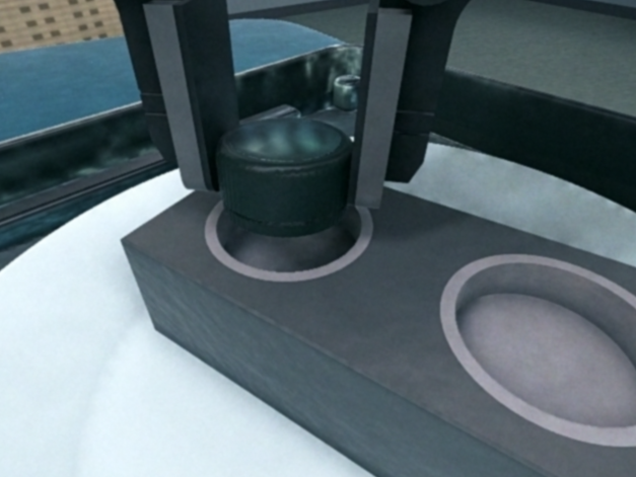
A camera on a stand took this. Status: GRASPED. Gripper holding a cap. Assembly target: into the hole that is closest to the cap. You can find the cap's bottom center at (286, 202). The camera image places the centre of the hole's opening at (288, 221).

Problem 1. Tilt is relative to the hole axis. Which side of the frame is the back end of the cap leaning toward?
Right
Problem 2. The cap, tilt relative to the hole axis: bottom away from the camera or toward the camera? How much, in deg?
Toward, 4.6°
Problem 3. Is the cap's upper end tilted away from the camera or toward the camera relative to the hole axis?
Away
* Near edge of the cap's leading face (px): (288, 238)
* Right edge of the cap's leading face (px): (347, 201)
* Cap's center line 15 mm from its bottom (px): (285, 140)
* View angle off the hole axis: 52.1°
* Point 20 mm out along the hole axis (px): (285, 145)
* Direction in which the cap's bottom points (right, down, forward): [-0.01, 0.82, 0.57]
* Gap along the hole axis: 5.4 mm
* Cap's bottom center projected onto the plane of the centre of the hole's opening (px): (287, 220)
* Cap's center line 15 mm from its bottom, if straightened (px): (283, 143)
